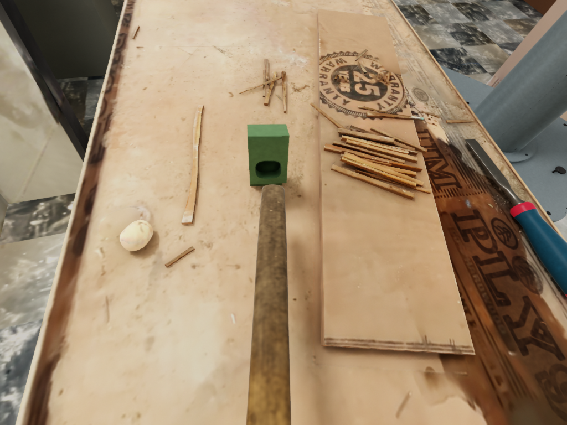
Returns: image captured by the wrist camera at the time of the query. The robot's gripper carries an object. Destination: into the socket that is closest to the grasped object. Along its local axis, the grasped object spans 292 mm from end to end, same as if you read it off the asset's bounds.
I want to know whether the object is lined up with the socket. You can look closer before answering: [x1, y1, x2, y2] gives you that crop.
[220, 140, 340, 260]
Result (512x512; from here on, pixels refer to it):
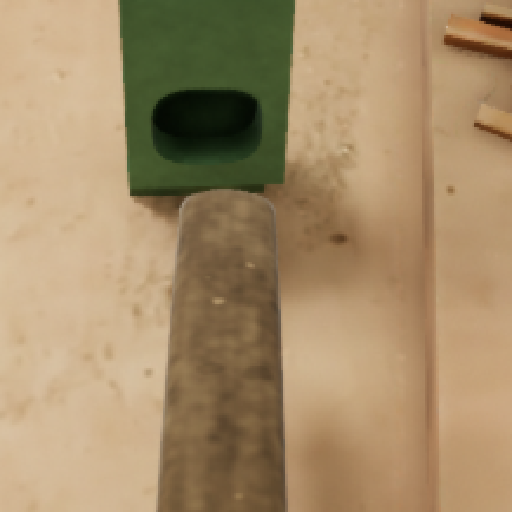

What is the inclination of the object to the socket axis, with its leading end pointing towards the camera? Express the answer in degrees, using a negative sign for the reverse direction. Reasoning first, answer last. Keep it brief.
Leading end at (227, 211)
50 mm back along its center line: (225, 353)
If it were straight, that would be at (246, 347)
The difference has a component of 4.0 px farther from the camera
At about 3.27 px/mm, that's 4.0 / 3.27 = 1.2 mm
Its back end leans asin(1.2 / 50) = 1° that way, so its leading end points closer to the camera
Answer: 1

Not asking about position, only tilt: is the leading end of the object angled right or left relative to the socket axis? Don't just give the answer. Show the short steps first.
Leading end at (227, 211)
50 mm back along its center line: (225, 353)
If it were straight, that would be at (246, 347)
The difference has a component of 22.4 px left
At about 4.55 px/mm, that's 22.4 / 4.55 = 4.9 mm
Its back end leans asin(4.9 / 50) = 6° that way, so its leading end points right
Answer: Right

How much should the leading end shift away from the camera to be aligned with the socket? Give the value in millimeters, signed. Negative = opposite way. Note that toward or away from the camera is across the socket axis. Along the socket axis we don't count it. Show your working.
Leading end at (227, 211), socket at (207, 127)
Gap along the axis ≈ 34.1 mm
Pushed straight in, it lands at (216, 138)
Its miss has a component of 11.7 px farther from the camera
Scale that way ≈ 3.1 px/mm
Offset = 11.7 / 3.1 = 3.8 mm
Answer: -3.8
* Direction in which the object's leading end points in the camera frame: [-0.02, -0.69, 0.72]
